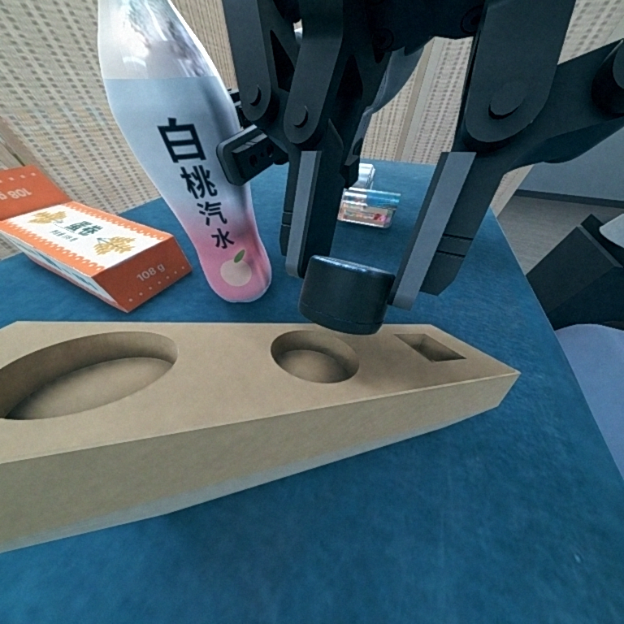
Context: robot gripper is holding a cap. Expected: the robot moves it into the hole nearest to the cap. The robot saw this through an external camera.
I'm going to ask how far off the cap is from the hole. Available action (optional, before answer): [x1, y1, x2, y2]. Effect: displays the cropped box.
[260, 230, 460, 430]
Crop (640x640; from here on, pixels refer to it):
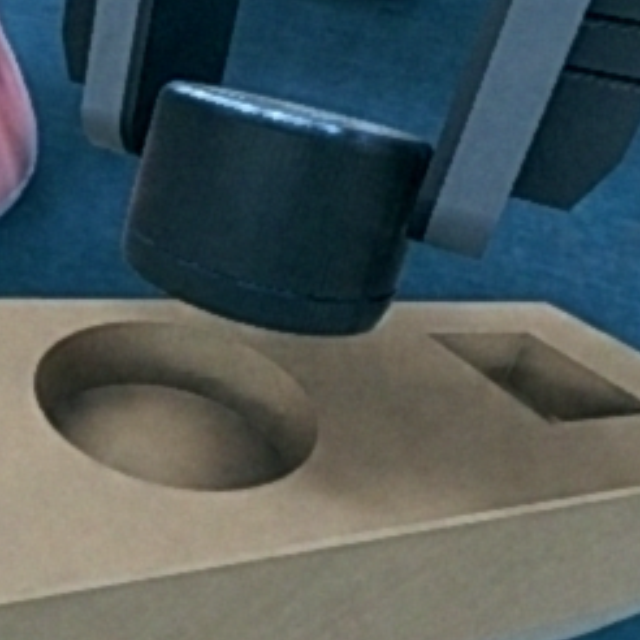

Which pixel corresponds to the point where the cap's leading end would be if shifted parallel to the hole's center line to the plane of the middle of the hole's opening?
(218, 405)

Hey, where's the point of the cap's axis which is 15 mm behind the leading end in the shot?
(286, 146)

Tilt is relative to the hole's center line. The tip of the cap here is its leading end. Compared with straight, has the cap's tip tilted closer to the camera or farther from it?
Closer to the camera.

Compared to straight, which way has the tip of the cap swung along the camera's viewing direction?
Toward the camera

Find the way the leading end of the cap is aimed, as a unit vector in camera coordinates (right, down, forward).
[-0.21, 0.92, 0.32]

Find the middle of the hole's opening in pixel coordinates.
(177, 389)

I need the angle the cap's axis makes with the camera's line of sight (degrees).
72.1 degrees

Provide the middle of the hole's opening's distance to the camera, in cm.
8.1 cm

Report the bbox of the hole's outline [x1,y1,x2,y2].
[34, 321, 317, 491]

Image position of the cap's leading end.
(251, 275)

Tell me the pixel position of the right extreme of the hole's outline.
(318, 424)

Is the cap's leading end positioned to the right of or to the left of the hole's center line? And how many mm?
right, 6 mm

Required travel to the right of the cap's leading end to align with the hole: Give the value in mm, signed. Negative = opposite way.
-6
